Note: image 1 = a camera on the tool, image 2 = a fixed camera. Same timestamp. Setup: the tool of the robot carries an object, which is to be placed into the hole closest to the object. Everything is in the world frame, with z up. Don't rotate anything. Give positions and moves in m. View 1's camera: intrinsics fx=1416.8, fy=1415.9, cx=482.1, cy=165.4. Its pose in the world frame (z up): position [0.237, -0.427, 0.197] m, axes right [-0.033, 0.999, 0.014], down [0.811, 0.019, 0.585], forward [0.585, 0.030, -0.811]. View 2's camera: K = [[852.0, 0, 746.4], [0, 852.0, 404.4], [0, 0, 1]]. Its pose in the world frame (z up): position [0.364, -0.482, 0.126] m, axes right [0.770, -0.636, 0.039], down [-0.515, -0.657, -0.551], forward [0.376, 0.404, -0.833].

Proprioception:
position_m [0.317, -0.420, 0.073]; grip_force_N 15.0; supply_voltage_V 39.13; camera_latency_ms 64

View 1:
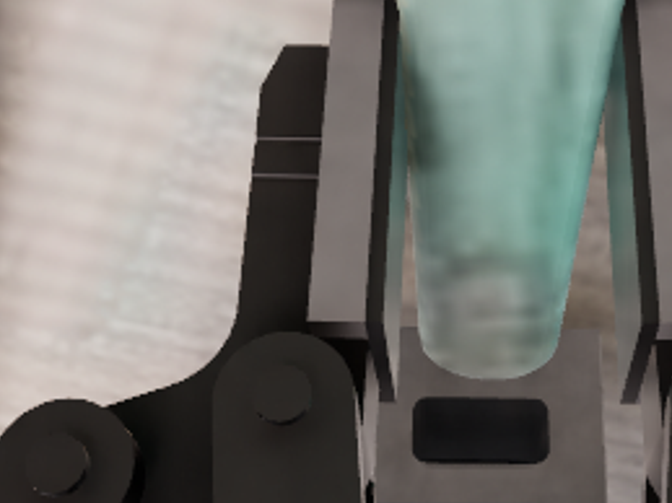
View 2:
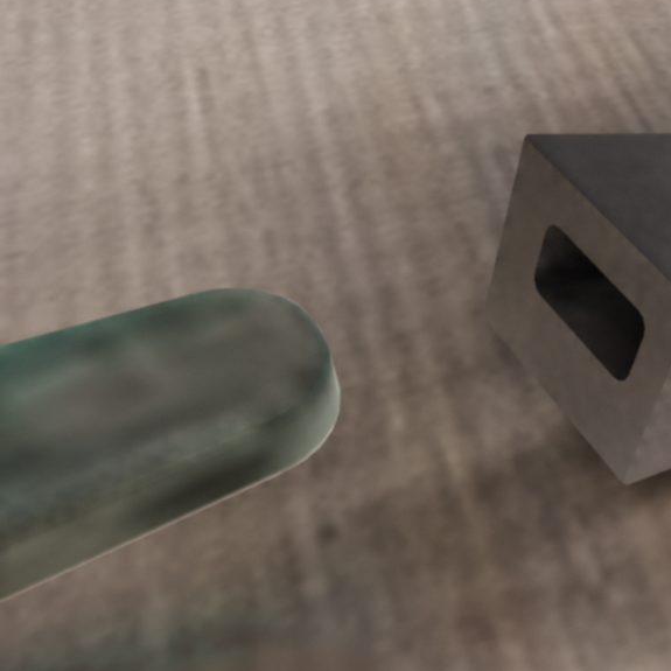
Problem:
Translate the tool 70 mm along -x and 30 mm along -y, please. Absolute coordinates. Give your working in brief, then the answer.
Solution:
Now at [0.317, -0.420, 0.073]
Move by [-0.070, -0.030, 0.000]
x: 0.317 - 0.070 = 0.247
y: -0.420 - 0.030 = -0.450
z: 0.073 + 0.000 = 0.073
Answer: [0.247, -0.450, 0.073]
